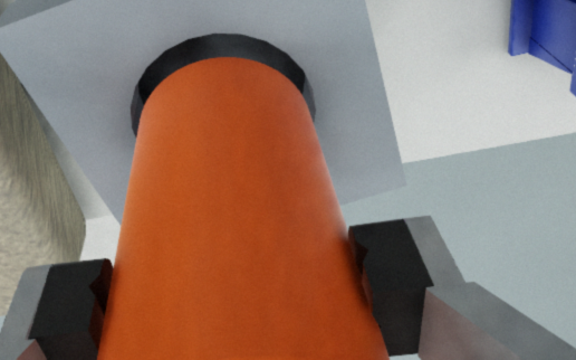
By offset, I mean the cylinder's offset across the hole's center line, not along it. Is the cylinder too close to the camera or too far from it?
Too far
